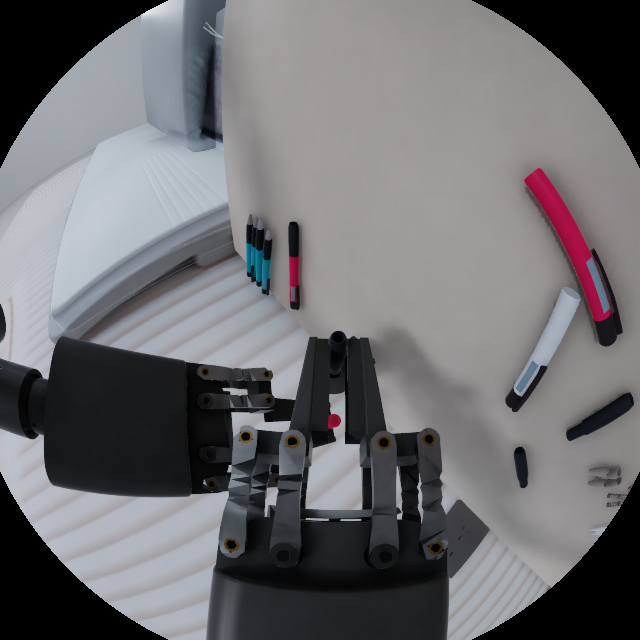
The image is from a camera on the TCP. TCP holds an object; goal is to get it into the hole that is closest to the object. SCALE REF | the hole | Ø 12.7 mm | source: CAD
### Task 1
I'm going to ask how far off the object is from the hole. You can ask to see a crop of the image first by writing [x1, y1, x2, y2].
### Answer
[290, 310, 390, 410]
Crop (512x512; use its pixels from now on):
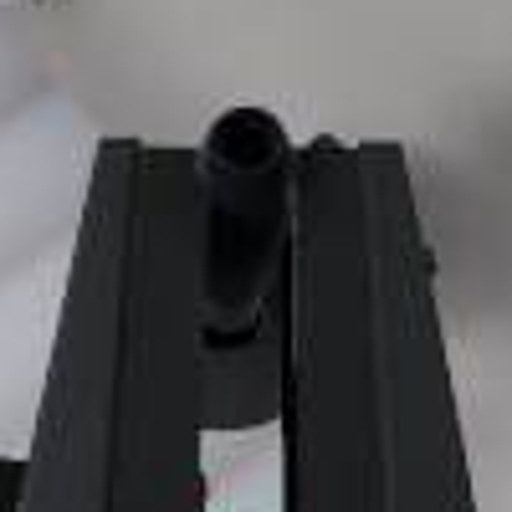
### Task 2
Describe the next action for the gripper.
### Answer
Swing the object's tail end 15° toward the bottom of the picture, pivoting on its leading end. Then push it straight in.
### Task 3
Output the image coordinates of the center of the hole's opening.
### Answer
[224, 306]
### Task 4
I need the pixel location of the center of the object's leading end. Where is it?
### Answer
[229, 306]
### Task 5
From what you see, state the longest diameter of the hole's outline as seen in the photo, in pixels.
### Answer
90 px
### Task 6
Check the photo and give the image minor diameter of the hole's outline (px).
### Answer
87 px
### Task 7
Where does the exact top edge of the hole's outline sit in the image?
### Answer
[224, 261]
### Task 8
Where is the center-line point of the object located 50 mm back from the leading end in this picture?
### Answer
[248, 142]
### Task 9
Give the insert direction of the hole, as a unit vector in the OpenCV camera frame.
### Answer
[0.03, 0.28, 0.96]
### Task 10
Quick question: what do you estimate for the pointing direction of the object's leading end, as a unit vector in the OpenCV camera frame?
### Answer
[0.02, 0.52, 0.85]
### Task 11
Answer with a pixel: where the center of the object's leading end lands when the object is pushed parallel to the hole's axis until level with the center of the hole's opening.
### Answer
[228, 309]
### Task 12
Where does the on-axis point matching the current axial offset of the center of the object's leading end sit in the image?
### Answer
[225, 303]
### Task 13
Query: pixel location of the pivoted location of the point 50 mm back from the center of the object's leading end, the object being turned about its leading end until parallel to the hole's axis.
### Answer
[244, 264]
